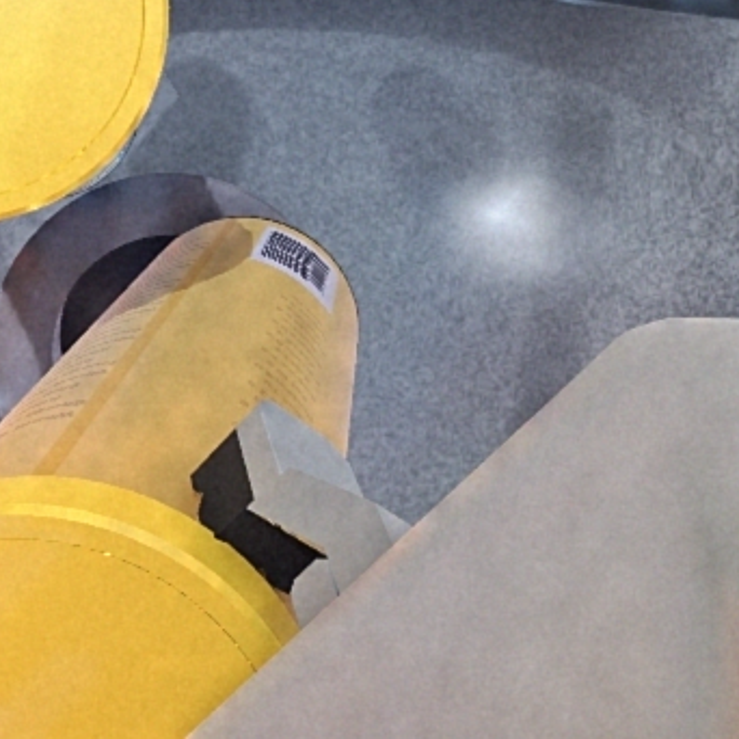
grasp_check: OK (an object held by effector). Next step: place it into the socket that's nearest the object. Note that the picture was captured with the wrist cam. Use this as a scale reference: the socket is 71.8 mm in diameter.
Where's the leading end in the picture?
(246, 325)

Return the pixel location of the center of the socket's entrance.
(169, 350)

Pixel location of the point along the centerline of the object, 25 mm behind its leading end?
(234, 350)

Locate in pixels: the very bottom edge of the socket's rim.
(170, 465)

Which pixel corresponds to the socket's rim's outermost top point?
(169, 234)

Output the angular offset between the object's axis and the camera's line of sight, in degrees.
18

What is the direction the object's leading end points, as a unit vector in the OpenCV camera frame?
[0.12, -0.19, 0.98]

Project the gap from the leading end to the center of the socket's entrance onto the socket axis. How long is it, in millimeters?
Can't tell exactly when looking along the axis: probably 4 to 40 mm. A look from the side would settle it.

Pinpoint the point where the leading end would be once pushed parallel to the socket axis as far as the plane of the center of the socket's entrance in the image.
(241, 320)

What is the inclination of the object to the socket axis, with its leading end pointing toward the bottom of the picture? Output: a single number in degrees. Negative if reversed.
-9

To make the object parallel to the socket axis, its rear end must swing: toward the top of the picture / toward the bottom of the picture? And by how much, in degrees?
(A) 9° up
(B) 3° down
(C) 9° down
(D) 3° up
A

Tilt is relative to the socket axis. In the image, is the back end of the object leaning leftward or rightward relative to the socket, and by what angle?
Leftward, 14°

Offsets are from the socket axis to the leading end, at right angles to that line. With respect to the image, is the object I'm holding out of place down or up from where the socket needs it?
up

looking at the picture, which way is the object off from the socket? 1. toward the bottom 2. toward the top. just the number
2

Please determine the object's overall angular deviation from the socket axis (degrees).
17
